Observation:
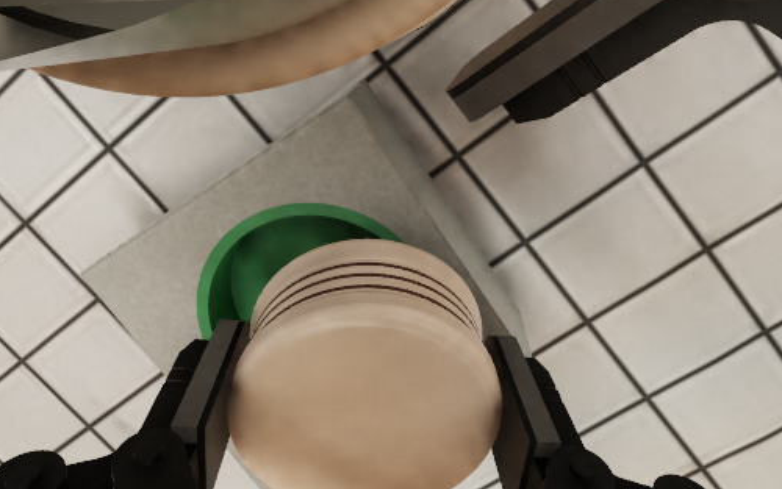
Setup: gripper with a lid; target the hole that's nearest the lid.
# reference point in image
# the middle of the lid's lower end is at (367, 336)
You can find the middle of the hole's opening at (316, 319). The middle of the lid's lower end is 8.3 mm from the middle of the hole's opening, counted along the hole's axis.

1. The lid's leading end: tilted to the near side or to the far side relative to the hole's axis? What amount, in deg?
Near side, 6°
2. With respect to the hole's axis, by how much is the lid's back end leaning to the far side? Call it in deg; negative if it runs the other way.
6
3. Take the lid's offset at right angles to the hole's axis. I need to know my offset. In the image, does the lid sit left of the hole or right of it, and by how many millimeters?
Right of it, 16 mm
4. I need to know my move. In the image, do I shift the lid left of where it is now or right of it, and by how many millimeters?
Left of it, 16 mm
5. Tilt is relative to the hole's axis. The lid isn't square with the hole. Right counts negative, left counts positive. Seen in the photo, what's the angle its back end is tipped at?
-9°
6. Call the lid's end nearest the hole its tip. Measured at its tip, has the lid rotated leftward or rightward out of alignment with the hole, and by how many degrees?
Leftward, 9°
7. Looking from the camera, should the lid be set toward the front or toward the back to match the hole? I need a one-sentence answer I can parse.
It should be set toward the back.
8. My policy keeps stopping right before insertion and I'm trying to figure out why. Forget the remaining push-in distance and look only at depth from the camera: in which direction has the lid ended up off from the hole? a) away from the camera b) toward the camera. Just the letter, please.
b
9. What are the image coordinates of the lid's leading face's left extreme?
(252, 312)
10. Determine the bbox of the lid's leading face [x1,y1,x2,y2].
[251, 237, 481, 420]
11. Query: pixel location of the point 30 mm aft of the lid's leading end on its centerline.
(365, 425)
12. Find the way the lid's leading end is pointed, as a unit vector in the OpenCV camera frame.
[-0.04, -0.39, 0.92]
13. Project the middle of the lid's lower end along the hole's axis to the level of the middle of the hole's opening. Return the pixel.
(370, 321)
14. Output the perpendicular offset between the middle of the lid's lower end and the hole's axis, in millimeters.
16 mm
